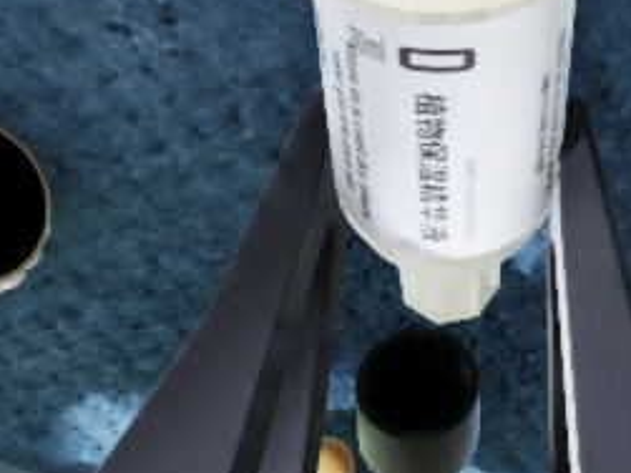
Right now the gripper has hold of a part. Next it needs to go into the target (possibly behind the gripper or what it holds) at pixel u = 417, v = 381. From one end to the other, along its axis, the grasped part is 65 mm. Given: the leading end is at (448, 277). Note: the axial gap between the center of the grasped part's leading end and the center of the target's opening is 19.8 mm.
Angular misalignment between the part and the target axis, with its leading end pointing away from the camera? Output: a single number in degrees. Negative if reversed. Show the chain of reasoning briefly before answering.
Leading end at (448, 277)
30 mm back along its center line: (446, 129)
If it were straight, that would be at (448, 107)
The difference has a component of 20.6 px closer to the camera
At about 5.5 px/mm, that's 20.6 / 5.5 = 3.7 mm
Its rear end leans asin(3.7 / 30) = 7° that way, so its leading end points farther from the camera
Answer: 7
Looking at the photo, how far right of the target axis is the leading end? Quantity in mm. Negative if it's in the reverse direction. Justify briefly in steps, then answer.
Leading end at (448, 277), target at (417, 381)
Gap along the axis ≈ 19.8 mm
Pushed straight in, it lands at (448, 371)
Its miss has a component of 31.5 px right
Scale that way ≈ 6.84 px/mm
Offset = 31.5 / 6.84 = 4.6 mm
Answer: 4.6
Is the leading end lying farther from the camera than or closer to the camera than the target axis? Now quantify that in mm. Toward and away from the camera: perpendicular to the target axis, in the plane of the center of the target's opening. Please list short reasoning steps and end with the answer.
Leading end at (448, 277), target at (417, 381)
Gap along the axis ≈ 19.8 mm
Pushed straight in, it lands at (448, 371)
Its miss has a component of 9.3 px farther from the camera
Scale that way ≈ 6.1 px/mm
Offset = 9.3 / 6.1 = 1.5 mm
Answer: Farther, 1.5 mm
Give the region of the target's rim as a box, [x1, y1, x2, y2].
[363, 336, 470, 431]
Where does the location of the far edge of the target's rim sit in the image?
(417, 335)
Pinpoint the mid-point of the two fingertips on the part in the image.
(451, 106)
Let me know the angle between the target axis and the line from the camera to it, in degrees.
36 degrees
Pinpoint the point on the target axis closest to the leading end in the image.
(415, 287)
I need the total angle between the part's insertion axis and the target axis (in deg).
7 degrees
